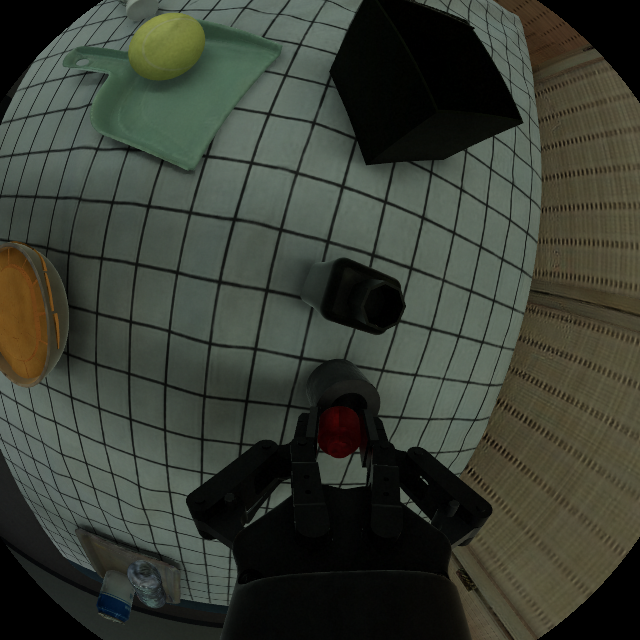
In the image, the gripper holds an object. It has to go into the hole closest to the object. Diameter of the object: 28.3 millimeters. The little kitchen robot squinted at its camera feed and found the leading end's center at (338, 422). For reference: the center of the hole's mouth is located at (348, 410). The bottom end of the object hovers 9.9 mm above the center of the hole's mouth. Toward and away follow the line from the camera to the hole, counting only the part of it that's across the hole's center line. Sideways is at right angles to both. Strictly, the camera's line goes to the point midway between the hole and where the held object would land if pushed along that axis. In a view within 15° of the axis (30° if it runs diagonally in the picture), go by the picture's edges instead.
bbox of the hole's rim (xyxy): [329, 392, 367, 426]
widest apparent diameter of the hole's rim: 40 px
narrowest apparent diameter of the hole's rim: 31 px
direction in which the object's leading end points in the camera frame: [0.04, -0.26, 0.96]
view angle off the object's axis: 37°
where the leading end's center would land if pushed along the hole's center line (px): (335, 414)
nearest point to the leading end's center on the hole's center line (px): (352, 417)
